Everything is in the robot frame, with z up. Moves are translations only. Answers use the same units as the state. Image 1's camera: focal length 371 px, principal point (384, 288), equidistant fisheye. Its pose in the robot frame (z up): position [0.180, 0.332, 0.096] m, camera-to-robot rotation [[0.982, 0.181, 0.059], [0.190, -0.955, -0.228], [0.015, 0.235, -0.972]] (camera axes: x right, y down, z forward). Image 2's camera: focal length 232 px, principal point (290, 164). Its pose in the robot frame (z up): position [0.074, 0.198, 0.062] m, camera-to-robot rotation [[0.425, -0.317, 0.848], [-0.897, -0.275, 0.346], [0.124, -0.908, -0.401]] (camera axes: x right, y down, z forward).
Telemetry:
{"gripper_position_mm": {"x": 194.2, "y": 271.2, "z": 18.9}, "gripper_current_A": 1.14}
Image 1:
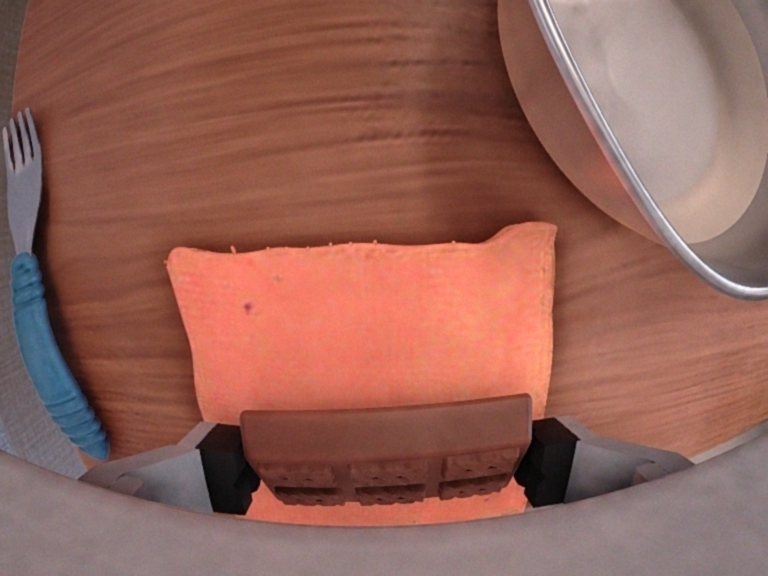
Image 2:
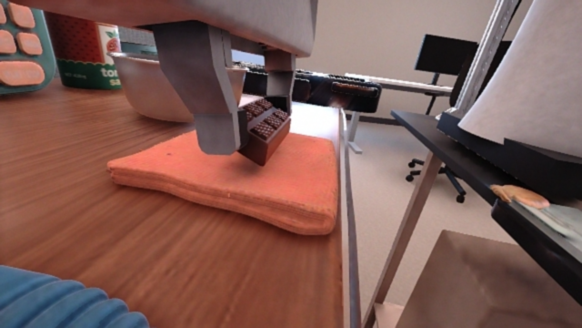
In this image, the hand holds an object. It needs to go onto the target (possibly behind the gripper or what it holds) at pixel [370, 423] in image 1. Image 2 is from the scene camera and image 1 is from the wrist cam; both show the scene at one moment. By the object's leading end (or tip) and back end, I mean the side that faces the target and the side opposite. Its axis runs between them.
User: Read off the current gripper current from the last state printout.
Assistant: 1.14 A
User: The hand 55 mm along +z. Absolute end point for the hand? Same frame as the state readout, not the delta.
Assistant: {"x": 194.2, "y": 271.2, "z": 73.9}
